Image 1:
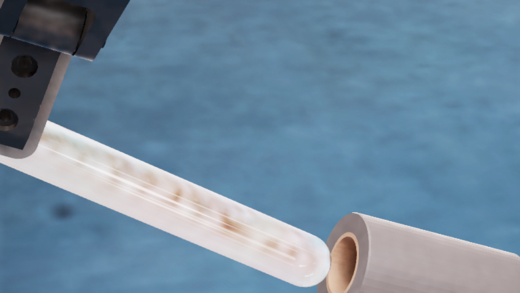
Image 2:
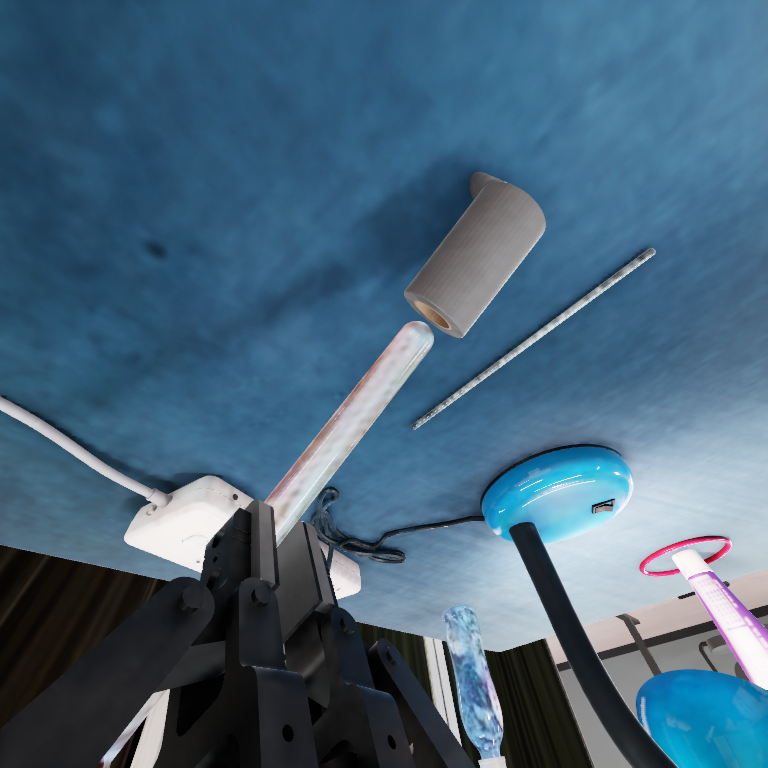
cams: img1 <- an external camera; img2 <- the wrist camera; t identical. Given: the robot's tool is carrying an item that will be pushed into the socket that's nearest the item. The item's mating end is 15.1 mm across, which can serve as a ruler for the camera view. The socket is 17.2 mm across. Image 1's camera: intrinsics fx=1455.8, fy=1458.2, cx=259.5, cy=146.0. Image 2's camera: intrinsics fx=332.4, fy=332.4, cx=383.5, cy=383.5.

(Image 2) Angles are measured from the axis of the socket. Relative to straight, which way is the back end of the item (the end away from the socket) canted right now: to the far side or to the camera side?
Camera side

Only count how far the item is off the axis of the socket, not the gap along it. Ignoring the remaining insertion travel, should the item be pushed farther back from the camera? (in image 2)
No.
